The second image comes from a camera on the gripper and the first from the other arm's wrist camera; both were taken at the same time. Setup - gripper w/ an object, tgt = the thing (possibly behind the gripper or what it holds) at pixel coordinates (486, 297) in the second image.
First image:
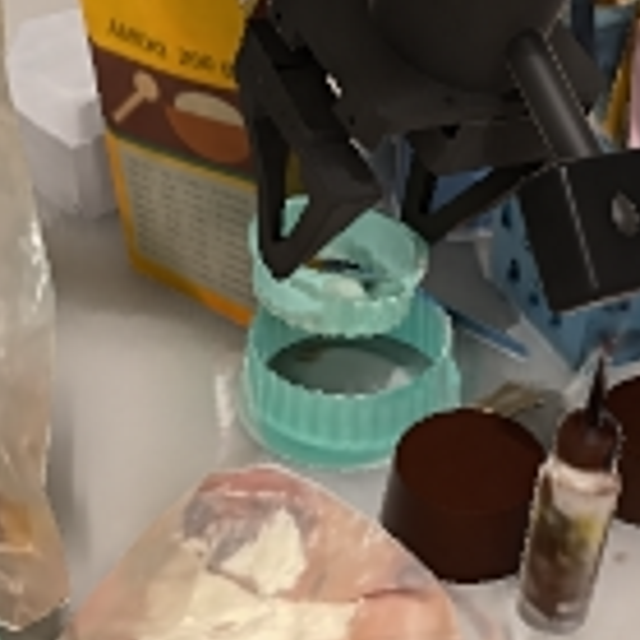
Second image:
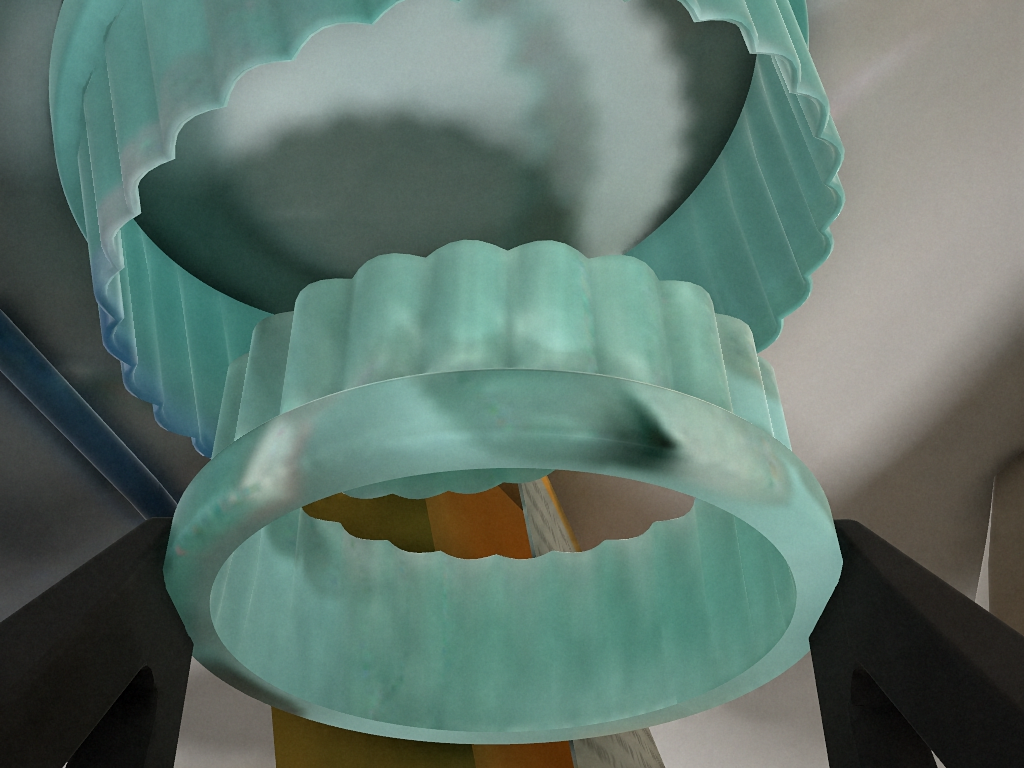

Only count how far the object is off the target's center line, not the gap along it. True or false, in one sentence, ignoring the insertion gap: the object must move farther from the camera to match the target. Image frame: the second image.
False, it must not move farther from the camera.
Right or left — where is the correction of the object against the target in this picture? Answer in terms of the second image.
Right
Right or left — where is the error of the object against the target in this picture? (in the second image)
Left
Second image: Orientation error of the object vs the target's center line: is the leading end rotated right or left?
Right
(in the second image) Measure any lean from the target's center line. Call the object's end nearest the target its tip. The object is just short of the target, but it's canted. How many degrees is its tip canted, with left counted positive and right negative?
-11°
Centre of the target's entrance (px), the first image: [349, 330]
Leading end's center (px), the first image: [331, 295]
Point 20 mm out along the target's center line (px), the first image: [350, 287]
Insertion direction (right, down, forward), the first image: [-0.02, 0.65, 0.76]
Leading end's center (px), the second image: [500, 429]
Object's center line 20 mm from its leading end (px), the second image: [503, 588]
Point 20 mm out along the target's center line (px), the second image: [524, 442]
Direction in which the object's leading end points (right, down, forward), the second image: [-0.02, -0.80, 0.60]
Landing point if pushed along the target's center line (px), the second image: [485, 367]
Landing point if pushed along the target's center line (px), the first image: [331, 314]
